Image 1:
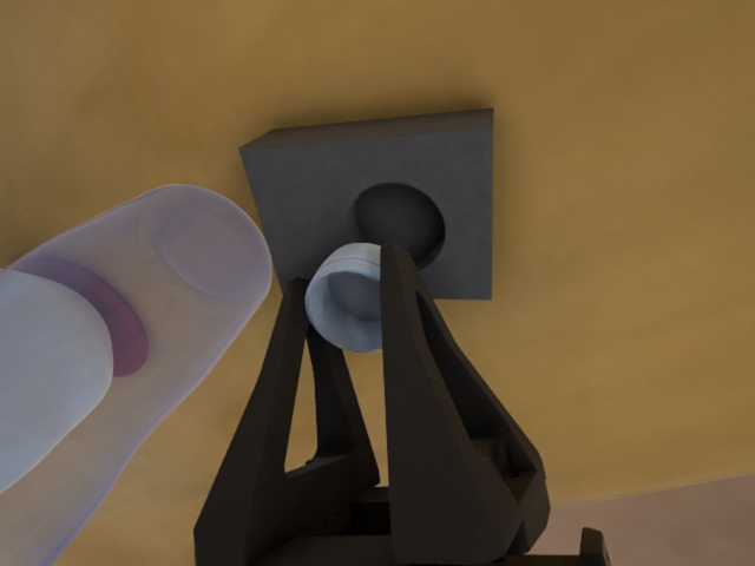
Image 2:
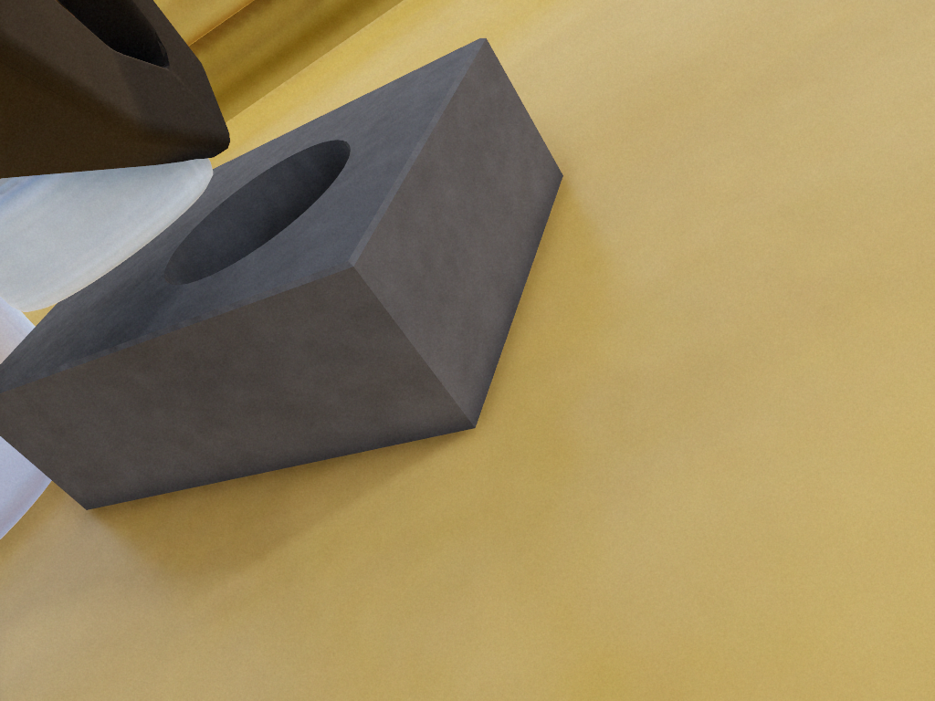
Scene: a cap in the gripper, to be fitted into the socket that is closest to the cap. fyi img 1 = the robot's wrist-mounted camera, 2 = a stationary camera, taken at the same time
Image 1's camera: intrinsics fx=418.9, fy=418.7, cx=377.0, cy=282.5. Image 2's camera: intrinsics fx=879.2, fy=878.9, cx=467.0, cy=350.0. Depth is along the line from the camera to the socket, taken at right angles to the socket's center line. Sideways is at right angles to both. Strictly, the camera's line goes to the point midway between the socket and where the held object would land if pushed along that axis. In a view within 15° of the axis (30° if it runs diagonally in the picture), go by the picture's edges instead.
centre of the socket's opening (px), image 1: (394, 231)
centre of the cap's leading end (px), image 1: (368, 284)
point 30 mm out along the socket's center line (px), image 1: (373, 277)
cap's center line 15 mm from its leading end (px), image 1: (355, 306)
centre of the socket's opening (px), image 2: (256, 209)
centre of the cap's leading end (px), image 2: (122, 241)
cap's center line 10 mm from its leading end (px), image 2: (71, 182)
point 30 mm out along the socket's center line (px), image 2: (117, 33)
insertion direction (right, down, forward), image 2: [0.50, 0.71, 0.49]
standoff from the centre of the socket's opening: 9 mm
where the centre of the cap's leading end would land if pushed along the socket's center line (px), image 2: (165, 289)
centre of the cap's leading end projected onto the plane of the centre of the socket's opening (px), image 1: (374, 271)
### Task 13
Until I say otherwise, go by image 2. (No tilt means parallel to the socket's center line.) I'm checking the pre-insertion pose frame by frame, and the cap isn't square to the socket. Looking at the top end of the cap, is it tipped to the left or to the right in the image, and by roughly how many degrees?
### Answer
To the right, about 2°
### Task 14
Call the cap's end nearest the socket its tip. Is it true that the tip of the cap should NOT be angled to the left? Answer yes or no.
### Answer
yes
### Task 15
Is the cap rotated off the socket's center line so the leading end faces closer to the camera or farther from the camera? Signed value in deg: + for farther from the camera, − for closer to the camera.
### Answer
-3
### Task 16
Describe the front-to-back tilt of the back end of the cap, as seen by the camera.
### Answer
Leaning away from the camera
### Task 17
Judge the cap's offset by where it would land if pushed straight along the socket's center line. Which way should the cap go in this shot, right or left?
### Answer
It should go right.
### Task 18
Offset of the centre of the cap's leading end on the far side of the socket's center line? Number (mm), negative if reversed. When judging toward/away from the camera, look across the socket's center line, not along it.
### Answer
-4
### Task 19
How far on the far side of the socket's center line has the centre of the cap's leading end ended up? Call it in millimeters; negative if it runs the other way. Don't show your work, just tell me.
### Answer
-4
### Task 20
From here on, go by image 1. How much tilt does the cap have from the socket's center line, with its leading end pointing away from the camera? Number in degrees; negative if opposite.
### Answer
2
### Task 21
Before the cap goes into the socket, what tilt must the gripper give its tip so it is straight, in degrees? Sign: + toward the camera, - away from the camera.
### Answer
+2°
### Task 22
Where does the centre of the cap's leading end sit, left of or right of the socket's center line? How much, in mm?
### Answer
left, 1 mm
